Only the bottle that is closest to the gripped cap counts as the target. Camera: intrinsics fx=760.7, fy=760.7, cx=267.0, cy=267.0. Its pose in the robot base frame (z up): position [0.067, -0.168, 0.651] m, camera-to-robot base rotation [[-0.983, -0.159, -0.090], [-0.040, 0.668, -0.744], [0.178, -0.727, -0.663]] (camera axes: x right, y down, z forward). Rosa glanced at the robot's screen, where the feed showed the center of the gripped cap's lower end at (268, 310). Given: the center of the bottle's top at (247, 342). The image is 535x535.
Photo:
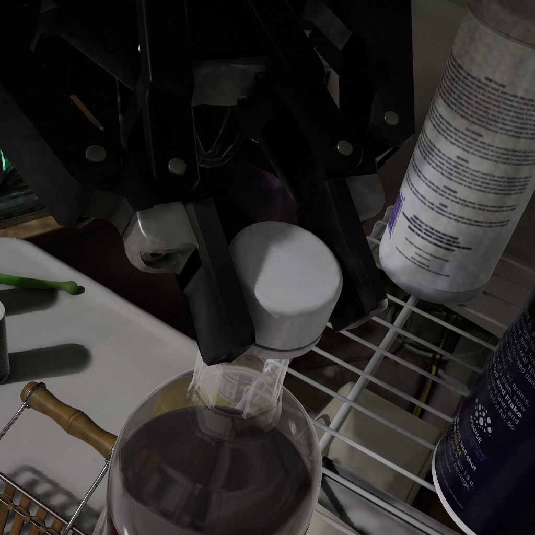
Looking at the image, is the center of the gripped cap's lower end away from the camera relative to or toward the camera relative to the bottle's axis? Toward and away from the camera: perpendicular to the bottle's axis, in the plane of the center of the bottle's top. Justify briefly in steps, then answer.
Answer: Lower end at (268, 310), bottle at (247, 342)
Gap along the axis ≈ 9.9 mm
Pushed straight on, it lands at (261, 334)
Its miss has a component of 10.7 px away from the camera
Scale that way ≈ 2.65 px/mm
Offset = 10.7 / 2.65 = 4.0 mm
Answer: Away

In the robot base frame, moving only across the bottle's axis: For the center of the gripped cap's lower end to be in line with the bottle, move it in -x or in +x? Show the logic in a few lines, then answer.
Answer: Move right ≈ -3.4 mm, along [-0.99, 0.13, 0.00]
Move away from the camera ≈ -4.1 mm, along [-0.13, -0.99, 0.00]
x: -3.4 × -0.99 + -4.1 × -0.13 = 3.9 mm
Answer: +x

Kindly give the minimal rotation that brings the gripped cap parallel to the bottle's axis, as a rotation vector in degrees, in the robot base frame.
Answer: [7, 5, 0]

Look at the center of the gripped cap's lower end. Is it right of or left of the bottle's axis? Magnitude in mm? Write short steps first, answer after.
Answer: Lower end at (268, 310), bottle at (247, 342)
Gap along the axis ≈ 9.9 mm
Pushed straight on, it lands at (261, 334)
Its miss has a component of 12.1 px right
Scale that way ≈ 3.61 px/mm
Offset = 12.1 / 3.61 = 3.4 mm
Answer: Right, 3.4 mm

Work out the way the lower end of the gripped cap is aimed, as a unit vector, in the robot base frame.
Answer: [0.09, -0.11, -0.99]

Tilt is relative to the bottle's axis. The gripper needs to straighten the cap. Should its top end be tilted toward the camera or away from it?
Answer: away

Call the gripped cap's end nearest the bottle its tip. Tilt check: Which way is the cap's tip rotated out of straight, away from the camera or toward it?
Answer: The tip is rotated 6° away from the camera.

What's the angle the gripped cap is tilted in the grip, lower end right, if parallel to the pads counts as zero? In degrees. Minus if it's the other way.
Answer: -1

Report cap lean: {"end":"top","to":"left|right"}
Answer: {"end":"top","to":"right"}
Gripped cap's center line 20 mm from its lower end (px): (288, 263)
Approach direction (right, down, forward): [-0.18, 0.73, 0.66]
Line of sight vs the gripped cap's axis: 40°
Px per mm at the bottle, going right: 3.6
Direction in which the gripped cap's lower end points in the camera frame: [-0.26, 0.63, 0.73]
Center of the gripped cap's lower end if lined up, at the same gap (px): (253, 317)
